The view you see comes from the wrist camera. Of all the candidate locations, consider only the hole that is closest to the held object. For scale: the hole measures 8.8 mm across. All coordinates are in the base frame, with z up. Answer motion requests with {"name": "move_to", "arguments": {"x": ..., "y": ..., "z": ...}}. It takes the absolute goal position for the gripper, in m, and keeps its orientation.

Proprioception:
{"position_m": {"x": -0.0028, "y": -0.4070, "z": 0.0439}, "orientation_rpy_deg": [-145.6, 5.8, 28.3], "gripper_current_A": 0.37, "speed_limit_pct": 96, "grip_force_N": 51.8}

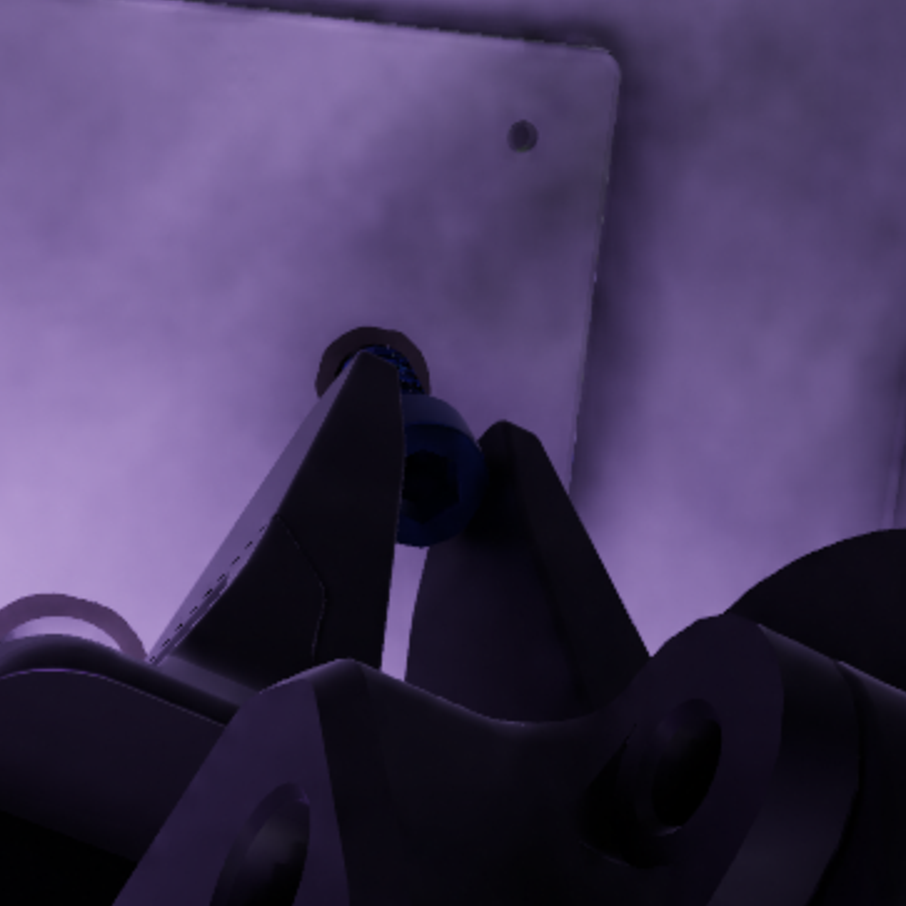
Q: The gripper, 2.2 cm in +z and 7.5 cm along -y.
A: {"name": "move_to", "arguments": {"x": -0.0028, "y": -0.4820, "z": 0.0659}}
